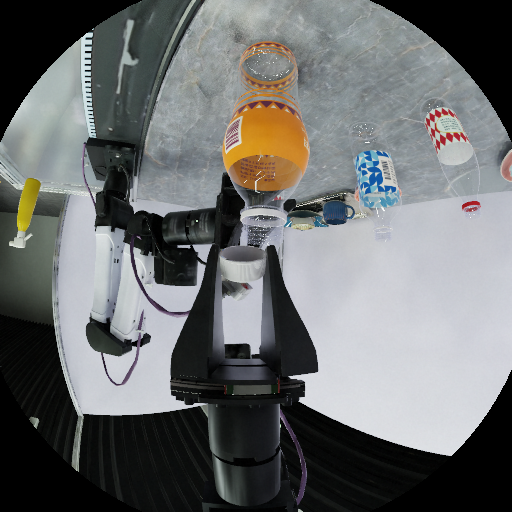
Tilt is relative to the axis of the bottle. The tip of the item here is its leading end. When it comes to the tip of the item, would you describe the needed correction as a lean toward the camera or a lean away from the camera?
Away
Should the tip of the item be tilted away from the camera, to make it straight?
Yes
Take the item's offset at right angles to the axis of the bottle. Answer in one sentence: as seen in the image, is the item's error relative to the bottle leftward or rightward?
Its error is leftward.
